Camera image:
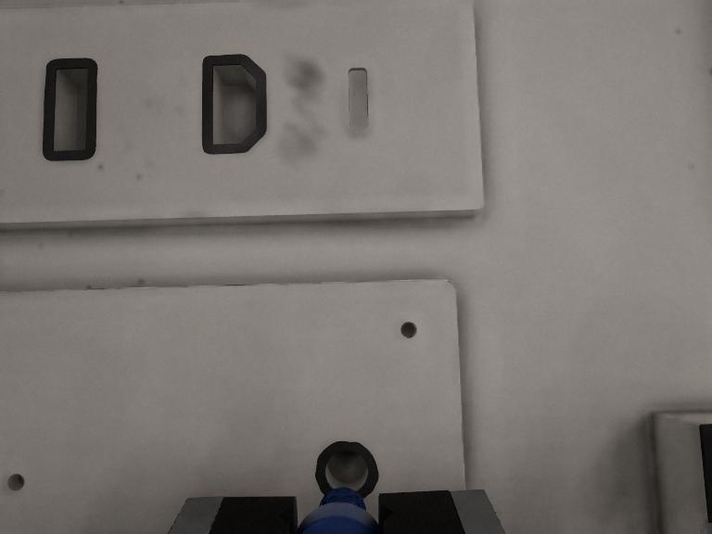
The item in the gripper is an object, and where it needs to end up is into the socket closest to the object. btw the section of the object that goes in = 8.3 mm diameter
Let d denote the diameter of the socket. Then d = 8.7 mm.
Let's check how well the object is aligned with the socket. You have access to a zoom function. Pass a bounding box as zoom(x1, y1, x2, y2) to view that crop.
zoom(260, 384, 410, 534)
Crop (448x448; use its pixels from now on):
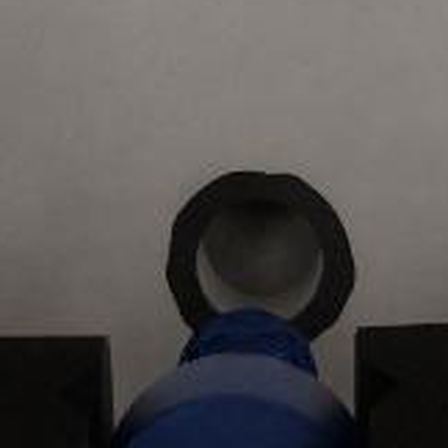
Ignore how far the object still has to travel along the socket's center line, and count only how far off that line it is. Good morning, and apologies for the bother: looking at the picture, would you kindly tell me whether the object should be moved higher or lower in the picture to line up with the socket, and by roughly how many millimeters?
Higher, by 2.2 mm
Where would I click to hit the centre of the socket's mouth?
(259, 264)
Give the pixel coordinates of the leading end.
(247, 379)
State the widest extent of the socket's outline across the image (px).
132 px
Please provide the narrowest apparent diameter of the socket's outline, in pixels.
127 px
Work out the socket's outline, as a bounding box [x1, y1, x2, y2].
[195, 198, 323, 330]
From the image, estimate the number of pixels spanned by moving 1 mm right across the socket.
14.4
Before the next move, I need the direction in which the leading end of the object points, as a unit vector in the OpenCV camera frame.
[0.00, 0.14, 0.99]
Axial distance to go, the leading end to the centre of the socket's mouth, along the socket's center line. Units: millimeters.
Can't tell exactly from nearly end-on: probably 17 to 31 mm. A side view would settle it.
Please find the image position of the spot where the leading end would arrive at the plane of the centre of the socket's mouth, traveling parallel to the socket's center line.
(255, 296)
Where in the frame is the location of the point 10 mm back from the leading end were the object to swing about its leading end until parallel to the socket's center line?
(241, 432)
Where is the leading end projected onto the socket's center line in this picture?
(251, 340)
